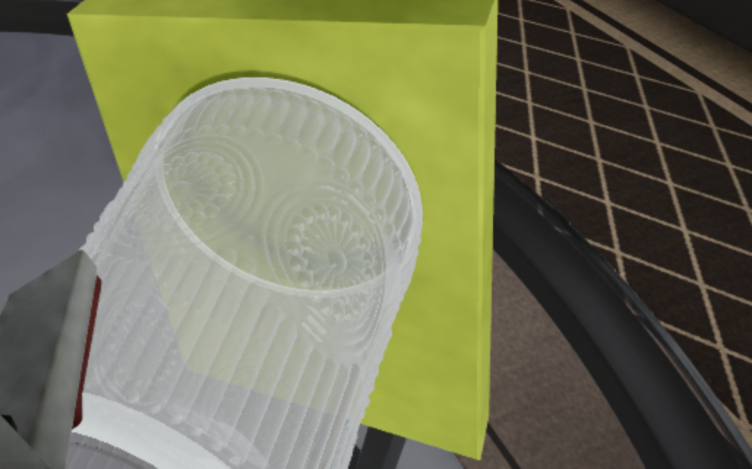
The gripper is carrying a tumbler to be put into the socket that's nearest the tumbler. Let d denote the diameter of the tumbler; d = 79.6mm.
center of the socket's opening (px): [281, 187]
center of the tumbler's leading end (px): [280, 194]
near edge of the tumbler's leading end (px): [337, 95]
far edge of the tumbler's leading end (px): [236, 271]
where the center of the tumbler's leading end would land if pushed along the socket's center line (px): [289, 179]
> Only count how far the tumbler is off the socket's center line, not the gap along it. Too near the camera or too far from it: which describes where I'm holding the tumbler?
Too near the camera.
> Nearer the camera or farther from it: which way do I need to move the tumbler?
Farther from it.
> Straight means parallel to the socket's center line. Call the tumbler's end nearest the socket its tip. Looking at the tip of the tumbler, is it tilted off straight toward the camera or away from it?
Away
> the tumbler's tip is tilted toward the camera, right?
no
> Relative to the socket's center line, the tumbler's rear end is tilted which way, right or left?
right
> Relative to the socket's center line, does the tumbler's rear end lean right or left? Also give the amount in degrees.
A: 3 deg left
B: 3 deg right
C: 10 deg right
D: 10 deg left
B
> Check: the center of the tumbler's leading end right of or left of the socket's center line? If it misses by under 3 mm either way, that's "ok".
ok
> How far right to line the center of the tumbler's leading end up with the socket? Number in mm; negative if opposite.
-0.6
